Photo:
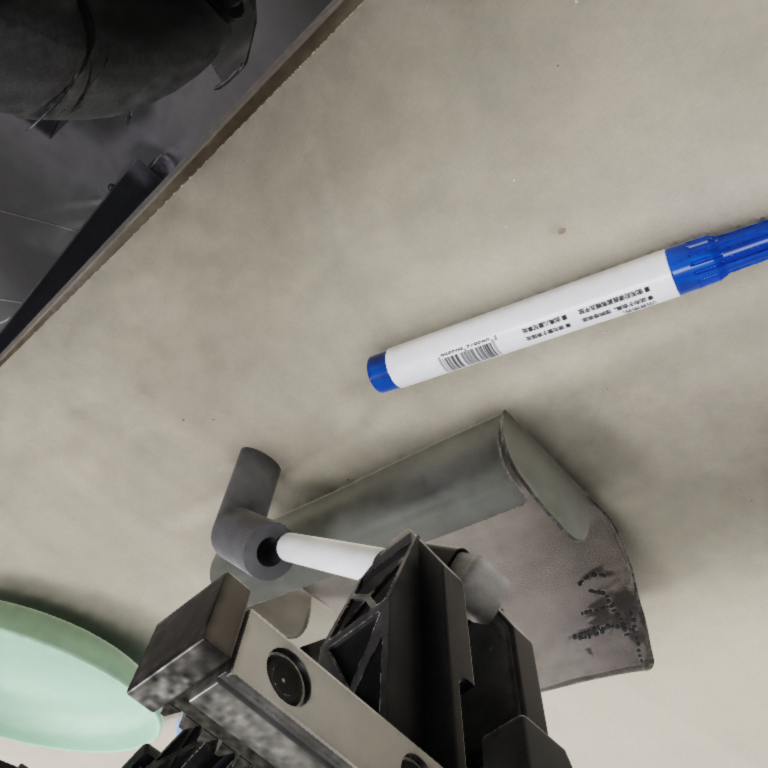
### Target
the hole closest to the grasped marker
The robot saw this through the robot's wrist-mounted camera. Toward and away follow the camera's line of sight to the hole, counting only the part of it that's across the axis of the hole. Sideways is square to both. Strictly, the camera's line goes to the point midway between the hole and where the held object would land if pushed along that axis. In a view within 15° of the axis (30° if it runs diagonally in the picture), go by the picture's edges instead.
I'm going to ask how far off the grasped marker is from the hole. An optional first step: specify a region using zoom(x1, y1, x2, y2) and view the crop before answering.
zoom(230, 480, 340, 590)
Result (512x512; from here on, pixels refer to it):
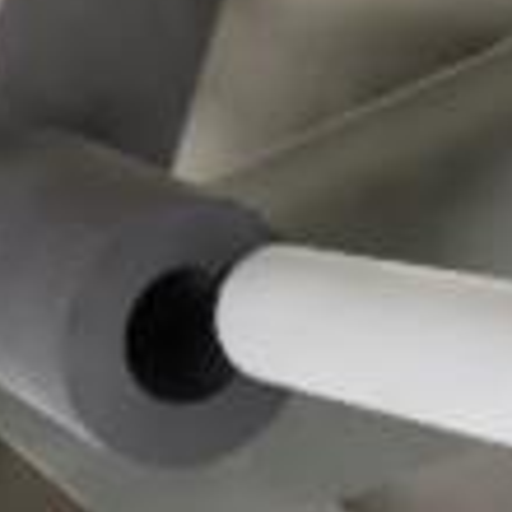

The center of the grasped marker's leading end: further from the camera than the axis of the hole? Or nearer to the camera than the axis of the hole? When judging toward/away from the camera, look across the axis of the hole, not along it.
further

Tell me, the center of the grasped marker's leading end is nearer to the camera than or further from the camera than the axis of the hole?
further

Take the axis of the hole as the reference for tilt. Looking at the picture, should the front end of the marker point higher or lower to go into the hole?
higher

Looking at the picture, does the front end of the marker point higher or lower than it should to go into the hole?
lower
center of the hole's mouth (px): (189, 334)
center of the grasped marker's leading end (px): (250, 306)
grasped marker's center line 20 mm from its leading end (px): (359, 329)
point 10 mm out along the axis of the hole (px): (246, 364)
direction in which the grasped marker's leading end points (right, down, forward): [-0.48, 0.12, 0.87]
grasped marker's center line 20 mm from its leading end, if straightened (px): (373, 366)
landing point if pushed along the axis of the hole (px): (235, 299)
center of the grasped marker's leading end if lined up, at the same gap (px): (204, 342)
